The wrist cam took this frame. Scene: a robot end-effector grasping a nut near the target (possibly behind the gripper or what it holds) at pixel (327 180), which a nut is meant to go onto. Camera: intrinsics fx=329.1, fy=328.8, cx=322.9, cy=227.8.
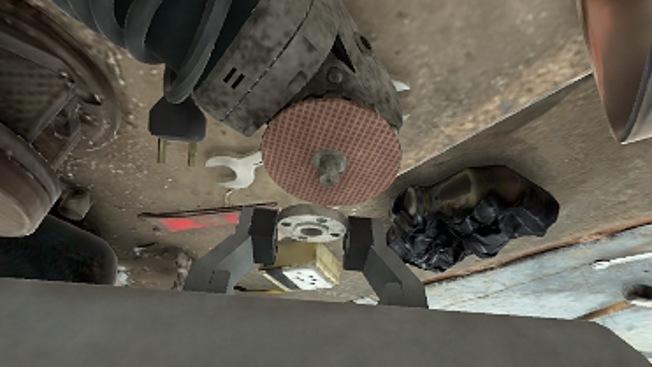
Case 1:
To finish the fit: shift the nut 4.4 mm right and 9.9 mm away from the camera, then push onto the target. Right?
Not yet. That move goes the wrong way. Tilt the nut's back end 3.1 degrees left and 11.6 degrees towards the camera, pivoting on its leading end. Move the nut 4.4 mm right and 9.9 mm towards the camera. Then slide it straight on.
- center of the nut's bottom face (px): (312, 219)
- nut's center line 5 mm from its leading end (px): (311, 229)
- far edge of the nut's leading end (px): (310, 232)
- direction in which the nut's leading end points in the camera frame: [0.06, -0.92, 0.39]
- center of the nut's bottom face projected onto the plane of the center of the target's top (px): (316, 193)
